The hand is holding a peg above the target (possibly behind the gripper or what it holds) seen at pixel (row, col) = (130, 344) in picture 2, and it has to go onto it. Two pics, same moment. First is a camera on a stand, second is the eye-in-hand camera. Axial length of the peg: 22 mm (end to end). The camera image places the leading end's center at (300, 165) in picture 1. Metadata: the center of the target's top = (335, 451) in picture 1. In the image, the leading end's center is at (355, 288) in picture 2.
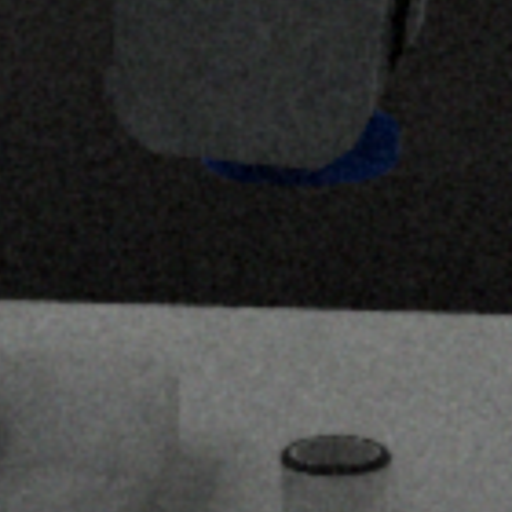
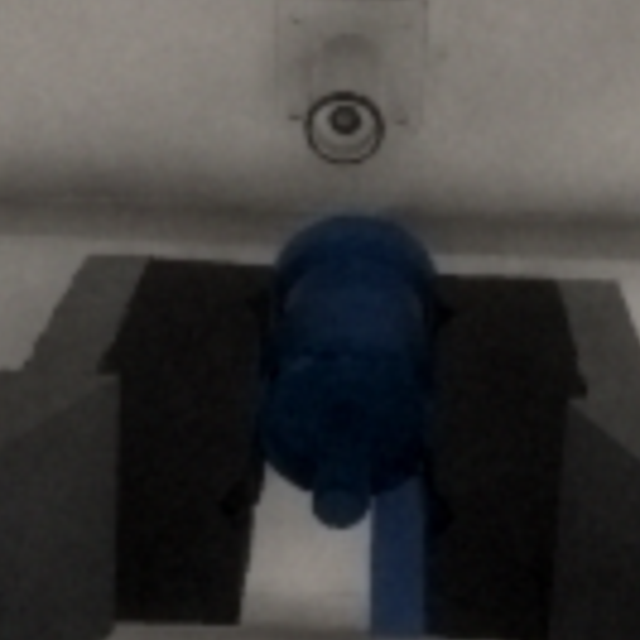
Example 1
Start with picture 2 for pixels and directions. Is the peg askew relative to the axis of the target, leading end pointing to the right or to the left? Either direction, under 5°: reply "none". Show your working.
Leading end at (355, 288)
20 mm back along its center line: (340, 480)
If it were straight, that would be at (343, 480)
The difference has a component of 3.6 px to the left
At about 15.02 px/mm, that's 3.6 / 15.02 = 0.2 mm
Its back end leans asin(0.2 / 20) = 1° that way, so its leading end points to the right
Answer: none
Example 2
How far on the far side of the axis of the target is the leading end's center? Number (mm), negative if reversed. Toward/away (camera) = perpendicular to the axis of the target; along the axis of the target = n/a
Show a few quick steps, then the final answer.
Picture 2: leading end at (355, 288), target at (344, 130)
Picture 1: leading end at (300, 165), target at (335, 451)
Let g be the gap along the axis, d the offset away from picture 2's camera, and s the offset to the right in picture 2
s ≈ 2.1 mm
In picture 2 it looks 12.8 mm out along the axis: 0.48 g + 0.88 d - 0.02 s = 12.8
In picture 1 it looks 20.9 mm out along the axis: 0.95 g + 0.05 d - 0.31 s = 20.9
Solving: g = 22.6 mm, d = 2.3 mm
Answer: 2.3
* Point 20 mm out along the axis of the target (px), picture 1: (334, 194)
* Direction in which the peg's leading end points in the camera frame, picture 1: [0.00, 0.98, 0.19]
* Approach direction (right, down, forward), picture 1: [0.00, 0.98, 0.20]
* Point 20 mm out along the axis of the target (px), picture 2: (333, 245)
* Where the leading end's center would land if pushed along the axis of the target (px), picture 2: (362, 151)
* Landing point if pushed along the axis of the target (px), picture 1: (302, 458)
